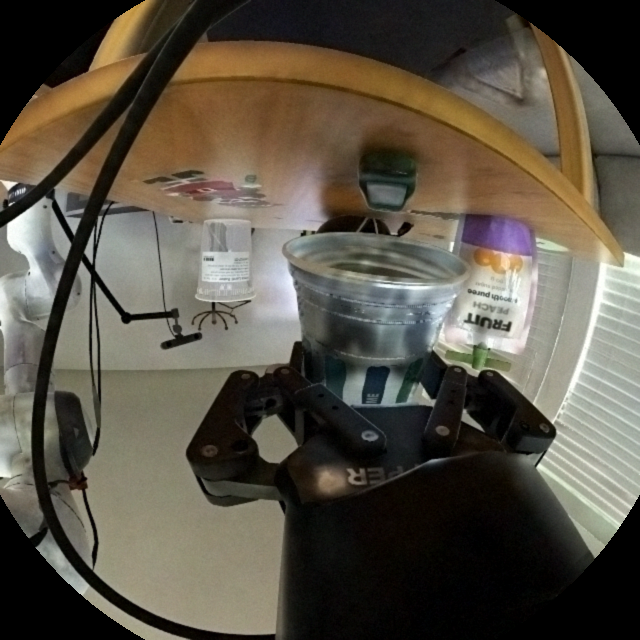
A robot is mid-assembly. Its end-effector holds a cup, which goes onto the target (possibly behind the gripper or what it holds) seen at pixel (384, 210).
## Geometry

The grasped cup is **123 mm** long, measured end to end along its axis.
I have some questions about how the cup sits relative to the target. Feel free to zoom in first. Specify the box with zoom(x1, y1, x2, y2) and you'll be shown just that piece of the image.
zoom(250, 130, 560, 440)
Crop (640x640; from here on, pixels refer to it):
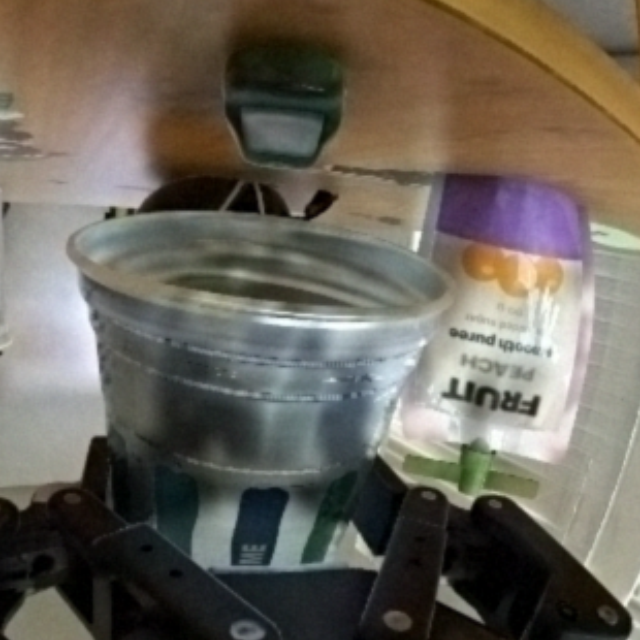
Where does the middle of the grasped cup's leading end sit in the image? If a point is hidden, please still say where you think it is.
(264, 241)
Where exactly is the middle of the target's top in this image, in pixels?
(278, 166)
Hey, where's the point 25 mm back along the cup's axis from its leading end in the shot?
(253, 334)
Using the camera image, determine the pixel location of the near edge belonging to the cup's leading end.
(255, 301)
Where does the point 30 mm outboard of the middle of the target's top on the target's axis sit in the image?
(267, 285)
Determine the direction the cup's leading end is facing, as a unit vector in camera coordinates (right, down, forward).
[0.03, -0.87, -0.49]
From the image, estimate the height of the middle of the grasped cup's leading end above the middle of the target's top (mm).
19.3
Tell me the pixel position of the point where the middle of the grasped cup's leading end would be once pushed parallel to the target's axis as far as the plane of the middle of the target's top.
(270, 165)
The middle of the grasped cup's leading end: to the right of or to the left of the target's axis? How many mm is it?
1.9 mm left
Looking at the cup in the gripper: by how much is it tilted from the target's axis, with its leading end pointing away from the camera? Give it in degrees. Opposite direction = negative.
-13
